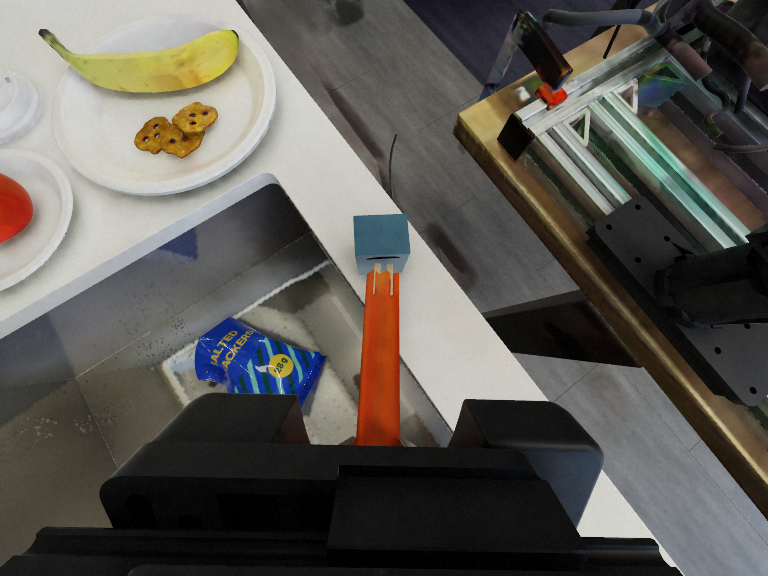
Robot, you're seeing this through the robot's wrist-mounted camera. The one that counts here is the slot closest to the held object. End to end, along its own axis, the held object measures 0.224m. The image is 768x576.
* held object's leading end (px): (383, 264)
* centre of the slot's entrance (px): (383, 257)
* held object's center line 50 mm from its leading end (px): (381, 323)
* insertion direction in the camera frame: [-0.07, -0.98, 0.20]
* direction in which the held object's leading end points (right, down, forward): [0.03, -0.88, 0.47]
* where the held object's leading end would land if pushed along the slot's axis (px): (383, 259)
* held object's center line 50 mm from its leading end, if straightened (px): (388, 327)
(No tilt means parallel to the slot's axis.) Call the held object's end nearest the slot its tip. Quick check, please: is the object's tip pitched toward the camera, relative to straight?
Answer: No
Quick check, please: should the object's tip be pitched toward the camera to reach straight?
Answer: Yes
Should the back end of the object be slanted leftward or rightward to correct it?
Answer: It should be slanted rightward.
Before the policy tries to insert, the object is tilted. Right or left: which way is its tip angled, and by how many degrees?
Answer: Right, 5 degrees
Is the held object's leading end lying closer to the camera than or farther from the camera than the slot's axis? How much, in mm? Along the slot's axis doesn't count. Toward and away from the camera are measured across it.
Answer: Can't tell exactly from this view: probably between 1.0 mm closer and 10.0 mm farther. I'd look again from closer, or from another side.
